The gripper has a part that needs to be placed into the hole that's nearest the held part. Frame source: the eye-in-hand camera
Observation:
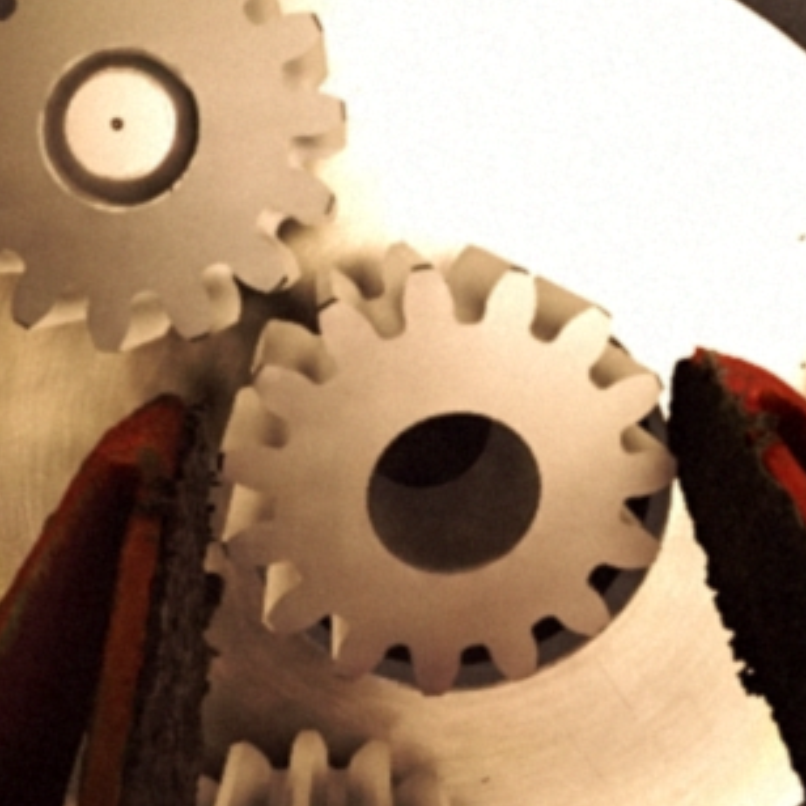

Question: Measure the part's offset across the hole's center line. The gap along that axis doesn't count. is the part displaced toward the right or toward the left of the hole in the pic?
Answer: toward the left

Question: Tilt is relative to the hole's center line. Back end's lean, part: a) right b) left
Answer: a

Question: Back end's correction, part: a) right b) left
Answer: b

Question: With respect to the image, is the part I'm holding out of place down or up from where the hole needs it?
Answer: up

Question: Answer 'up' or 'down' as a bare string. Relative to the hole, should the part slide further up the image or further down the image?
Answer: down

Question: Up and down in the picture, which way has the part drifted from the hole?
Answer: Up

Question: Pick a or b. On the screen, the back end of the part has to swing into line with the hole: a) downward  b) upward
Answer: b
